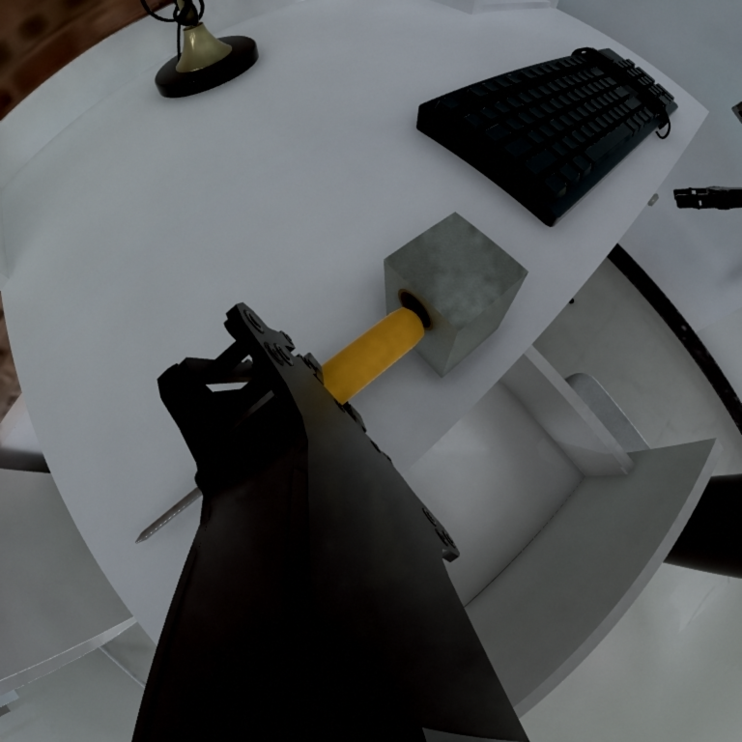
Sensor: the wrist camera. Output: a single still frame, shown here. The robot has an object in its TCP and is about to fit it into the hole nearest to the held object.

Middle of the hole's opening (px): [415, 310]
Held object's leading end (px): [415, 319]
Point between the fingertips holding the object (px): [319, 393]
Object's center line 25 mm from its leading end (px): [372, 353]
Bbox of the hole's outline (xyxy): [400, 291, 430, 327]
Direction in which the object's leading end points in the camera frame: [0.77, -0.61, 0.16]
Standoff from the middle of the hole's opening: 3 mm
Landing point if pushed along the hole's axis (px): [419, 316]
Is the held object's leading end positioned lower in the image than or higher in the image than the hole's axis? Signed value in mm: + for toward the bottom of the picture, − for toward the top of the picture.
3
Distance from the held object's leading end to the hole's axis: 3 mm
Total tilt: 1°
